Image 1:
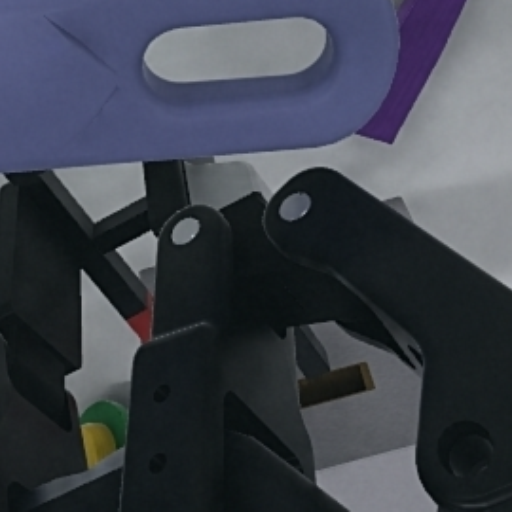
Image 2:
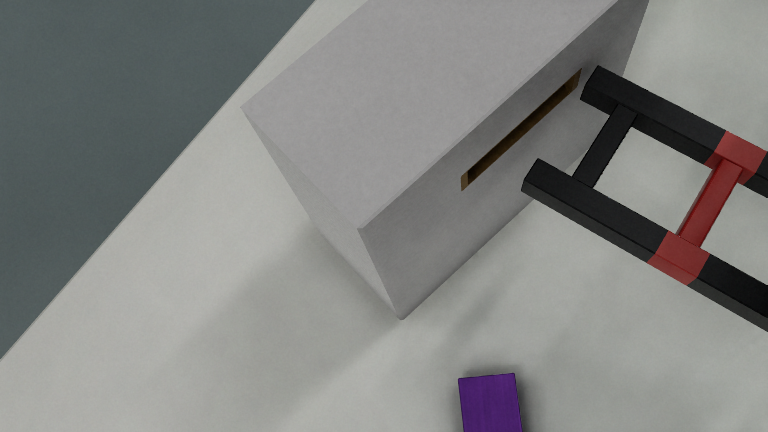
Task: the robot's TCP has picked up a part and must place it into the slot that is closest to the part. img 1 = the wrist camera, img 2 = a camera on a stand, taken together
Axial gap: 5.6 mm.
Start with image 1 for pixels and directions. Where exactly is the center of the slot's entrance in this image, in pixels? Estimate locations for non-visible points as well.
(297, 394)
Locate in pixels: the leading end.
(269, 388)
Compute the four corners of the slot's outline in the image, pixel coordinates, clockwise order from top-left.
(231, 399), (359, 364), (367, 389), (235, 425)
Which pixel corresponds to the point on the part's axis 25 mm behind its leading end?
(217, 320)
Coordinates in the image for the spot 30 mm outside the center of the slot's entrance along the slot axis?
(267, 306)
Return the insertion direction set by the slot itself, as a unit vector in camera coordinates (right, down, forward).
[0.28, 0.84, 0.46]
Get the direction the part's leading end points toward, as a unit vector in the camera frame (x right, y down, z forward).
[0.51, 0.77, 0.38]
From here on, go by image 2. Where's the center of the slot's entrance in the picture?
(521, 130)
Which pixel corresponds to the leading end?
(559, 127)
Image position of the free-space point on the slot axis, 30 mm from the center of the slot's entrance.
(626, 221)
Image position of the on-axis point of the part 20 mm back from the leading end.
(642, 172)
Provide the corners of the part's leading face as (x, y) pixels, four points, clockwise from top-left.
(598, 64), (592, 79), (520, 191), (523, 179)
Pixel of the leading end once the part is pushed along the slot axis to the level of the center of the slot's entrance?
(540, 111)
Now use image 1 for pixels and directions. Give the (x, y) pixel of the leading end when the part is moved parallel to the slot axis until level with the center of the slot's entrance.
(275, 404)
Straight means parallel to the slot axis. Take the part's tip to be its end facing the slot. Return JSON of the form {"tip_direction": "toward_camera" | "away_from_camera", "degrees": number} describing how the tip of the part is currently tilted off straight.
{"tip_direction": "toward_camera", "degrees": 4.4}
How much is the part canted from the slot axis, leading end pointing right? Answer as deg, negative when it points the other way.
+13.7
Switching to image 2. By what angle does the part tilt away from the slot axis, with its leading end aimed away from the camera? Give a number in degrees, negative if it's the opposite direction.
-8.0
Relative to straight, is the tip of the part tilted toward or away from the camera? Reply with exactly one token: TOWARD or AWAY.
TOWARD
